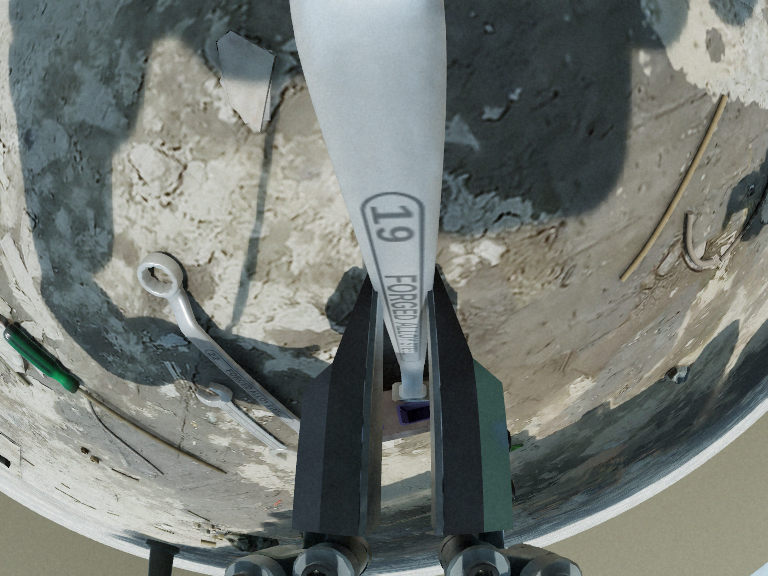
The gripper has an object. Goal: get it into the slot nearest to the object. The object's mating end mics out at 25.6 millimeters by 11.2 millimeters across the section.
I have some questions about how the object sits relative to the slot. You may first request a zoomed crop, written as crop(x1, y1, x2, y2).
crop(340, 340, 460, 460)
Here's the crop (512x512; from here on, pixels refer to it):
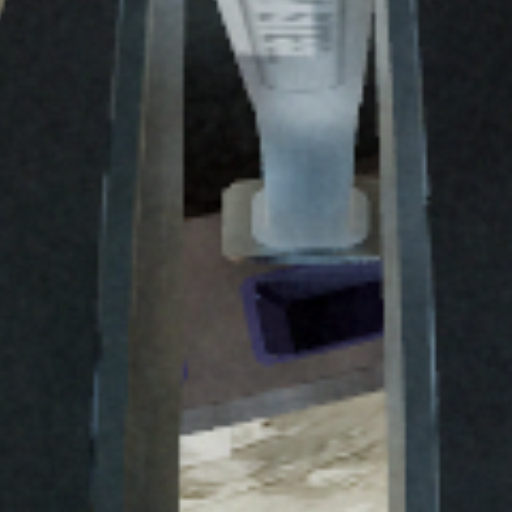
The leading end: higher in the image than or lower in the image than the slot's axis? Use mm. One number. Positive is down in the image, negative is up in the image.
-8.7
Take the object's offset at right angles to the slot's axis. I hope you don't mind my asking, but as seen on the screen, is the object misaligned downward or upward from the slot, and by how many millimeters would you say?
Upward, 8.7 mm
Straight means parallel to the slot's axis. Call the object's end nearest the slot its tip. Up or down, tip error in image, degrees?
Up 6°
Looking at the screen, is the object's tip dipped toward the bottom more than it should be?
No
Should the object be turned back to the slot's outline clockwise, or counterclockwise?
counterclockwise
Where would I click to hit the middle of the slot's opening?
[340, 300]
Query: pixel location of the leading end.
[311, 229]
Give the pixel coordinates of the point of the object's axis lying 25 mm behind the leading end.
[310, 214]
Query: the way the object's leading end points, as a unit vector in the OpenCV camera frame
[0.09, 0.38, 0.92]
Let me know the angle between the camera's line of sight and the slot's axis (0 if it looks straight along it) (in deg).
11
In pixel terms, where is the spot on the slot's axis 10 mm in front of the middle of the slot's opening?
[331, 293]
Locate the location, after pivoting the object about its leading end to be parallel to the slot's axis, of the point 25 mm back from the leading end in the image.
[282, 198]
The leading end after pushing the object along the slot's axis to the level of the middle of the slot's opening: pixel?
[332, 250]
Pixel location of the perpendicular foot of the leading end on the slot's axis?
[319, 283]
